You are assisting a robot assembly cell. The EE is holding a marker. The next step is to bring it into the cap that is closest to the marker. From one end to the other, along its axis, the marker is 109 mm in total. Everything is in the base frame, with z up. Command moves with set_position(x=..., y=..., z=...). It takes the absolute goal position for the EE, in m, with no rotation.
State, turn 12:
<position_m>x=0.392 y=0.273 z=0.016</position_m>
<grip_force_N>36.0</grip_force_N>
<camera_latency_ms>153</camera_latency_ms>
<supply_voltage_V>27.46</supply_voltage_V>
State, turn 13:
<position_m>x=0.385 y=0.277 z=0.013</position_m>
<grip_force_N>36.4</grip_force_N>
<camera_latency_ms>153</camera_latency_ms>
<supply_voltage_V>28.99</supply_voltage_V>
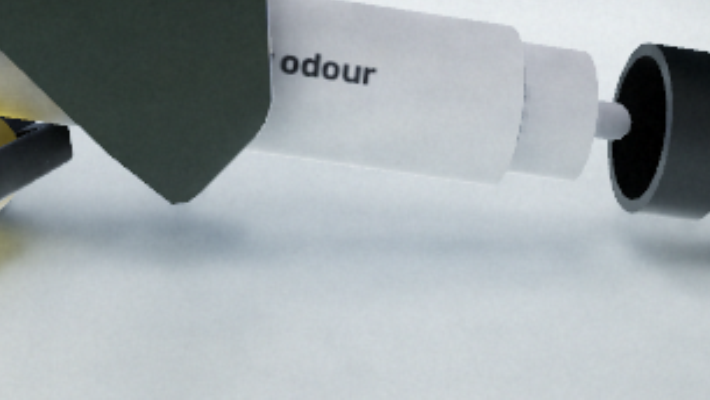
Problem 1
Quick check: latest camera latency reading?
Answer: 153 ms
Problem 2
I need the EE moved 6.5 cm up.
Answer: set_position(x=0.385, y=0.277, z=0.078)
